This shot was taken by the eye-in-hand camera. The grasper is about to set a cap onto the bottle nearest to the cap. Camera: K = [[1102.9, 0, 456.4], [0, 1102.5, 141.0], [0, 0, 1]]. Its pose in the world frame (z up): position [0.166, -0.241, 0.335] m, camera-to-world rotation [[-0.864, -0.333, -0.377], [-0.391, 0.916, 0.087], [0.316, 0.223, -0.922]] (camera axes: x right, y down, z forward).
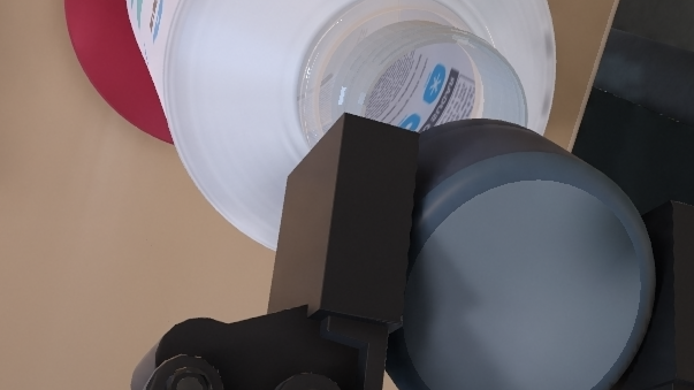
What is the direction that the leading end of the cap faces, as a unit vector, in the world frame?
[-0.02, 0.01, -1.00]
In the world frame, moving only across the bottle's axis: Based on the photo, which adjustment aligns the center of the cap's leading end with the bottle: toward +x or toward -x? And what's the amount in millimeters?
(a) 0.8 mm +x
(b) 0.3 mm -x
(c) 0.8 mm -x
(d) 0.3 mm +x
c
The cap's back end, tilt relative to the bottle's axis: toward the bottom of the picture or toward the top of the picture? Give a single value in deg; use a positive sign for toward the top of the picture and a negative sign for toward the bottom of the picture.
0.8
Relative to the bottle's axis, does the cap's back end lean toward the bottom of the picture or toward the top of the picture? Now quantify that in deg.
0.8 degrees up
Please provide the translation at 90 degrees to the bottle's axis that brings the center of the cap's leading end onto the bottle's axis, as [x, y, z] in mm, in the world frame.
[-0.8, -10.2, 0.0]
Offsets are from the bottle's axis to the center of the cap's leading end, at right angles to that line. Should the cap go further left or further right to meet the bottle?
right
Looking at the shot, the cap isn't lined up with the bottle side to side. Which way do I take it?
Right
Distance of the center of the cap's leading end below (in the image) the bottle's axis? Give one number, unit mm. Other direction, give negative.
8.9
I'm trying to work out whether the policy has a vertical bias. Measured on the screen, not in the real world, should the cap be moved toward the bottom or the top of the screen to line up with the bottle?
Top
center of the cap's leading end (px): (469, 249)
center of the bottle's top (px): (444, 124)
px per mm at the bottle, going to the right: 7.1
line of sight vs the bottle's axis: 21.7 degrees
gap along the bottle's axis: 24.9 mm
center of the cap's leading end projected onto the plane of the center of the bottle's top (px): (409, 191)
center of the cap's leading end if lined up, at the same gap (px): (511, 170)
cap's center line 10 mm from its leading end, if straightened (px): (500, 279)
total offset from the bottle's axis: 10.2 mm
